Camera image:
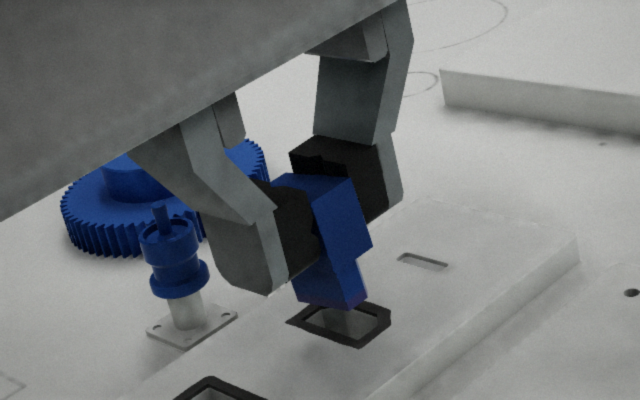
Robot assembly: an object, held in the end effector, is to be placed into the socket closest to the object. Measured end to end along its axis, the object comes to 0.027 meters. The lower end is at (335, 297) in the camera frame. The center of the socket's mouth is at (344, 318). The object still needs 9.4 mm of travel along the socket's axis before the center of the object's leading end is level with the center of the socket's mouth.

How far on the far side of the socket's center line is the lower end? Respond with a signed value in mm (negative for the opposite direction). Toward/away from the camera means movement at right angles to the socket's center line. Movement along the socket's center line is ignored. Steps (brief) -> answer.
Lower end at (335, 297), socket at (344, 318)
Gap along the axis ≈ 9.4 mm
Pushed straight in, it lands at (344, 333)
Its miss has a component of 14.2 px nearer to the camera
Scale that way ≈ 2.31 px/mm
Offset = 14.2 / 2.31 = 6.1 mm
Final answer: -6.1
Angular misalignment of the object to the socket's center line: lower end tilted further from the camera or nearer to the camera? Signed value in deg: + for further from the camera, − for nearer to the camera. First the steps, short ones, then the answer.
Lower end at (335, 297)
20 mm back along its center line: (307, 215)
If it were straight, that would be at (316, 216)
The difference has a component of 3.5 px further from the camera
At about 2.04 px/mm, that's 3.5 / 2.04 = 1.7 mm
Its top leans asin(1.7 / 20) = 5° that way, so its lower end points nearer to the camera
Final answer: -5
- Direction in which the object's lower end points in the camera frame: [0.30, 0.89, 0.34]
